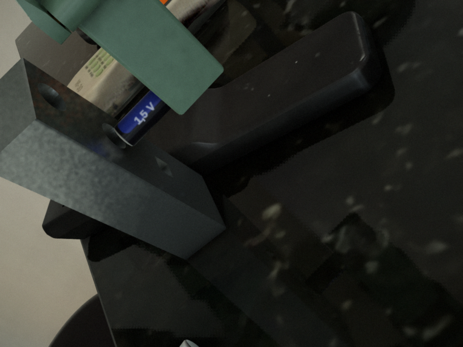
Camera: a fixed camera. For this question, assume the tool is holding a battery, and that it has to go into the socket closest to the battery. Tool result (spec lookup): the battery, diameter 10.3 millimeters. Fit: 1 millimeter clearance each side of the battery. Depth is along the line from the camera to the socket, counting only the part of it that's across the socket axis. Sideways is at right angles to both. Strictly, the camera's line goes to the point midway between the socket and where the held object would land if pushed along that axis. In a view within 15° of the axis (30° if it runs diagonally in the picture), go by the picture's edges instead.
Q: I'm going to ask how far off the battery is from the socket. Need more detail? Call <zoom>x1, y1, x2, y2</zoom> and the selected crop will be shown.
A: <zoom>60, 80, 170, 190</zoom>
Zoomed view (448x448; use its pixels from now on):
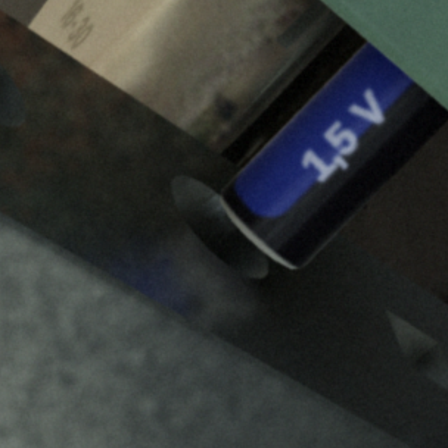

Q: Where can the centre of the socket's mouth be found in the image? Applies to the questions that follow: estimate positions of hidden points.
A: [220, 227]

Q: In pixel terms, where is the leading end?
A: [255, 236]

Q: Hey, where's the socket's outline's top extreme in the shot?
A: [174, 177]

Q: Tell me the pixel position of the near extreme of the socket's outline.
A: [202, 242]

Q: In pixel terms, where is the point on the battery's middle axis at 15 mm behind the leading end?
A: [368, 121]

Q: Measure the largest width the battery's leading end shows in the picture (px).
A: 112

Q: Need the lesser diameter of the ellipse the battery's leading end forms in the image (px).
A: 17

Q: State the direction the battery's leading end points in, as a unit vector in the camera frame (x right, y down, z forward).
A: [-0.71, 0.70, 0.06]

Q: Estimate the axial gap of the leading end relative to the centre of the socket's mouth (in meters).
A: 0.0027

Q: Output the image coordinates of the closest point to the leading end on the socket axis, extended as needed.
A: [240, 209]

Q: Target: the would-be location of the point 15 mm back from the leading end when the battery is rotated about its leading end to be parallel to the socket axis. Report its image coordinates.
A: [372, 134]

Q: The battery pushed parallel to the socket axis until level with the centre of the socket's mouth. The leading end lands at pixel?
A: [235, 253]

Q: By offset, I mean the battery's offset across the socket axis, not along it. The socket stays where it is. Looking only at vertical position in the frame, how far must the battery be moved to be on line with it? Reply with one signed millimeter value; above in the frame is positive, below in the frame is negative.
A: +2.7 mm

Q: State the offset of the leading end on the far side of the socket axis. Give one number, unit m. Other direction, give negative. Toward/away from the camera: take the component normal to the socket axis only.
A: -0.0020

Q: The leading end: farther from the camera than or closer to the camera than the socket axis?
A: Closer

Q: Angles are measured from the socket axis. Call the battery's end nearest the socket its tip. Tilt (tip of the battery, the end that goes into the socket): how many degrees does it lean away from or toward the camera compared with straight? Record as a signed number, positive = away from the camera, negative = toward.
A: -10.9°

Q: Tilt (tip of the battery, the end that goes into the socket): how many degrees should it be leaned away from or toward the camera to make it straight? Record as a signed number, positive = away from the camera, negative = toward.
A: 10.9°

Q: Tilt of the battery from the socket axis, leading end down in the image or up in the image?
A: Down

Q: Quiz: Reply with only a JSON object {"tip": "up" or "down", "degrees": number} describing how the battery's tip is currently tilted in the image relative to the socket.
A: {"tip": "down", "degrees": 4.2}
